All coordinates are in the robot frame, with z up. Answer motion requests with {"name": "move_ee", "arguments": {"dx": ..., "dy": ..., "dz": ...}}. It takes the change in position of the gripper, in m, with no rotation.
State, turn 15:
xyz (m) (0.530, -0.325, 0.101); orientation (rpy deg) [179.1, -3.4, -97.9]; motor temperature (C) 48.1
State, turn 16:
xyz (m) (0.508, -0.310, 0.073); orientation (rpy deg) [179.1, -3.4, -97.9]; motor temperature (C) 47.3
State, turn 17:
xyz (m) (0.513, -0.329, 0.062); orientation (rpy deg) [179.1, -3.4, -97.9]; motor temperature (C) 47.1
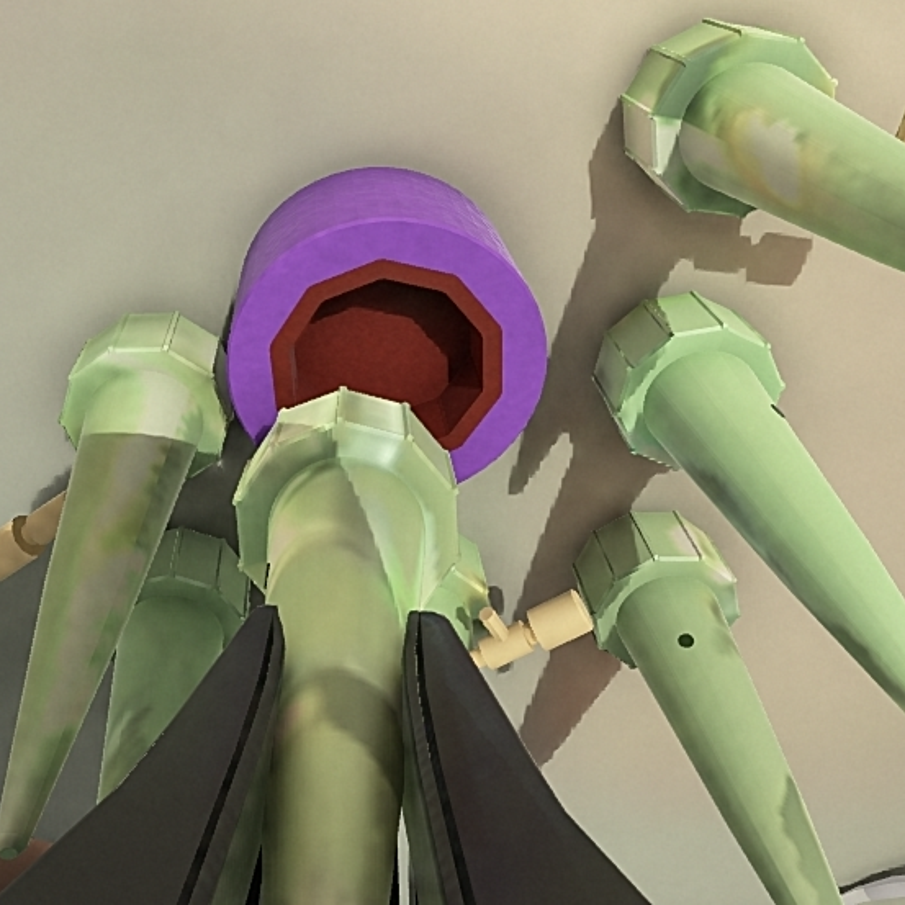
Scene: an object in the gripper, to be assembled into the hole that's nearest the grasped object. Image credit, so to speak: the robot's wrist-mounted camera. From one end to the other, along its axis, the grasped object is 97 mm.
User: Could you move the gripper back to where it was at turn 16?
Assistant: {"name": "move_ee", "arguments": {"dx": -0.005, "dy": 0.019, "dz": 0.011}}

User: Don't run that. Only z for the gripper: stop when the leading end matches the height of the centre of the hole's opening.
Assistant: {"name": "move_ee", "arguments": {"dx": 0.000, "dy": 0.000, "dz": -0.017}}

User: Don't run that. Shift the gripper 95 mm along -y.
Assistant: {"name": "move_ee", "arguments": {"dx": 0.000, "dy": -0.095, "dz": 0.000}}
